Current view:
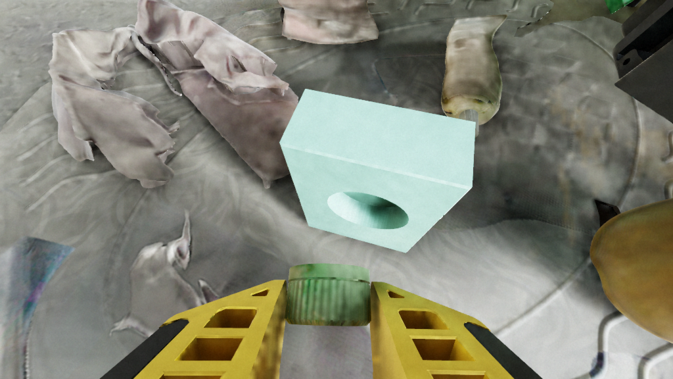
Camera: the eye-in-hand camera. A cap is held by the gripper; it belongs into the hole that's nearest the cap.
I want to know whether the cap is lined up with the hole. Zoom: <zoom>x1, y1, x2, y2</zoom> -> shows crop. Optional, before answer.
<zoom>260, 139, 500, 379</zoom>
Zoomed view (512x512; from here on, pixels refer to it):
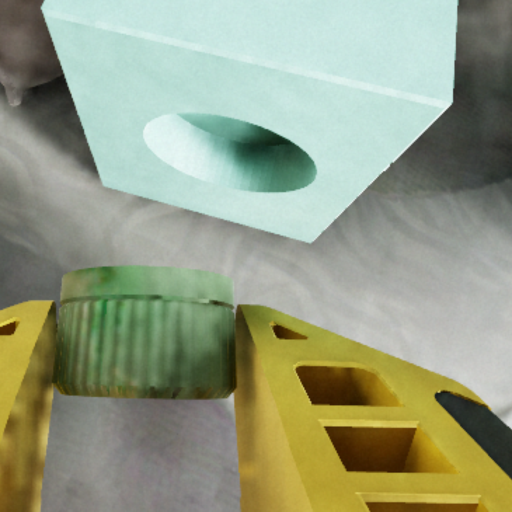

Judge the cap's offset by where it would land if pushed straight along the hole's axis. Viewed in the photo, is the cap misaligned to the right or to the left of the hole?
Left

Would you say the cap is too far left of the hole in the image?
Yes

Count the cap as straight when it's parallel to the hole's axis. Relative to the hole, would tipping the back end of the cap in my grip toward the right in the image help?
No

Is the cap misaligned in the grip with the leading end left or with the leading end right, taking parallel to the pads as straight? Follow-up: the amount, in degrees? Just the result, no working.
0.2 degrees right

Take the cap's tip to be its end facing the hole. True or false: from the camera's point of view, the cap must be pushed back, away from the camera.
False

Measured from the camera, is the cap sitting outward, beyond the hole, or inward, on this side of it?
Outward

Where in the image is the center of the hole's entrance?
[227, 157]

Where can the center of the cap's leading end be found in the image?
[148, 281]

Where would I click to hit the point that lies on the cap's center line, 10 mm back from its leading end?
[146, 346]

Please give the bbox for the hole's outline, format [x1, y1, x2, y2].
[143, 112, 316, 192]

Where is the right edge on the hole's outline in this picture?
[313, 181]

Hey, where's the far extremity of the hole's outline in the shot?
[216, 184]

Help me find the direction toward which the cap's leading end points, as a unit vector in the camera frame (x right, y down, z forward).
[0.02, -0.89, 0.45]

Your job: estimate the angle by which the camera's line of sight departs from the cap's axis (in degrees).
81.3

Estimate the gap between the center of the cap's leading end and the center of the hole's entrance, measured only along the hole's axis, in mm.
23

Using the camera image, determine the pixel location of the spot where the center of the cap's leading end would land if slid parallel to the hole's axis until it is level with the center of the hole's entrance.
[182, 161]

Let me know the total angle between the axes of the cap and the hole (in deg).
14.8
